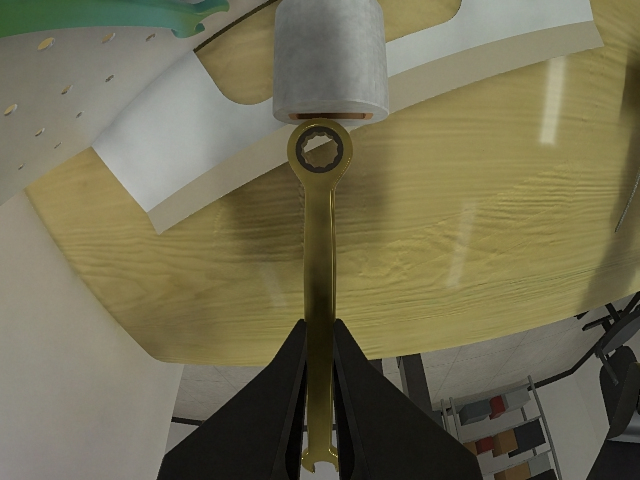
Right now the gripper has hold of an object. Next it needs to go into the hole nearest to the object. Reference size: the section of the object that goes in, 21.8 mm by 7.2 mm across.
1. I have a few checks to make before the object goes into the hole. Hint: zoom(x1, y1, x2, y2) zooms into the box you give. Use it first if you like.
zoom(180, 70, 490, 380)
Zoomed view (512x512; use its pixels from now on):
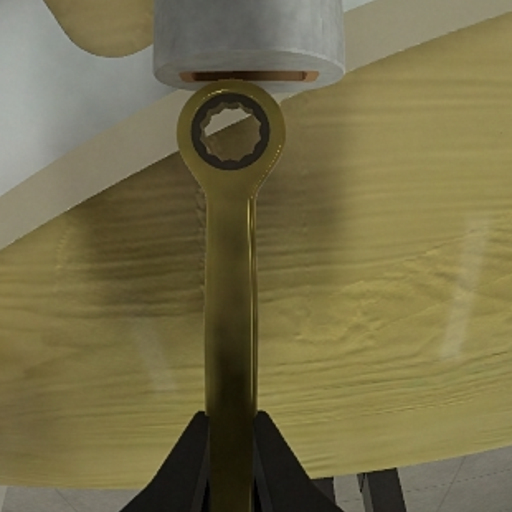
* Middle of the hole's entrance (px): x=249, y=76
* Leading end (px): x=231, y=81
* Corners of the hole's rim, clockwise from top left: x=189, y=72, x=308, y=71, x=304, y=81, x=194, y=81
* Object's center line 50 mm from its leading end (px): x=231, y=324
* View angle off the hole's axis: 76.2°
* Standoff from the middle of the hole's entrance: 0.6 mm
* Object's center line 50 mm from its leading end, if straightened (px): x=233, y=323
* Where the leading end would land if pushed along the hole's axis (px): x=231, y=78

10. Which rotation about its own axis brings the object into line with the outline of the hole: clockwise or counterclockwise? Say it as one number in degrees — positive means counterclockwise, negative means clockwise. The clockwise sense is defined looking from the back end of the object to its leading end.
-2.3

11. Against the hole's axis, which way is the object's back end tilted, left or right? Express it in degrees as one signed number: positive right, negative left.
-0.6

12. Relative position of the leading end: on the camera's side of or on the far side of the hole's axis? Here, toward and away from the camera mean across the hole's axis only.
Far side

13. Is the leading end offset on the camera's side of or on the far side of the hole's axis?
Far side
